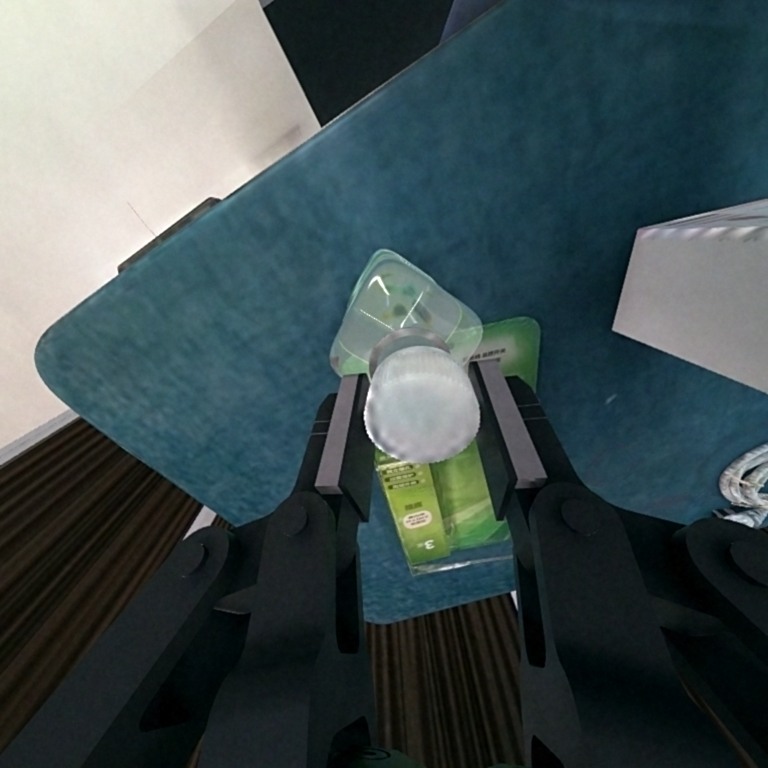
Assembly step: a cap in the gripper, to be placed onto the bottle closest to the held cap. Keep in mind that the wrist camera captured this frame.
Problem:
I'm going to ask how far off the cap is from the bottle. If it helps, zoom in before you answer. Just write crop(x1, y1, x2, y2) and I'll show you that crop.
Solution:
crop(330, 270, 510, 450)
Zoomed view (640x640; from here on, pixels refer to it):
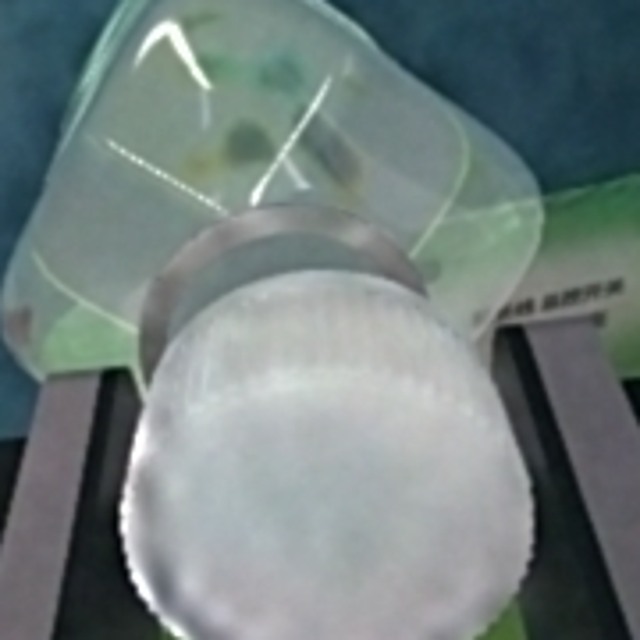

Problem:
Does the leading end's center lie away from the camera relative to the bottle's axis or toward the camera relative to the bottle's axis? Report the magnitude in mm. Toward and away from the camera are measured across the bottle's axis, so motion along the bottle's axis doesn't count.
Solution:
0.4 mm away

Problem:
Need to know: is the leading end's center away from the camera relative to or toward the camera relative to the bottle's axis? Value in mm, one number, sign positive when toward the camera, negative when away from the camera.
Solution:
-0.4
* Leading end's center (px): [317, 429]
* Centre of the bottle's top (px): [286, 349]
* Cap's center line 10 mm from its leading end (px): [320, 493]
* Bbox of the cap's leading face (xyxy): [147, 269, 494, 561]
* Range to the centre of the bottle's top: 10.1 cm
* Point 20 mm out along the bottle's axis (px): [313, 449]
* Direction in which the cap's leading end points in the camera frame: [0.08, -0.51, 0.85]

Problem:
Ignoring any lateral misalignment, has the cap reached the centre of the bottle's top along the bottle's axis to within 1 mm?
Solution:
No
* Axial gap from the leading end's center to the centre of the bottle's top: 16.3 mm
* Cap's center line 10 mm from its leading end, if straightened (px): [335, 491]
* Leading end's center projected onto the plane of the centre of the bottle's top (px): [294, 350]
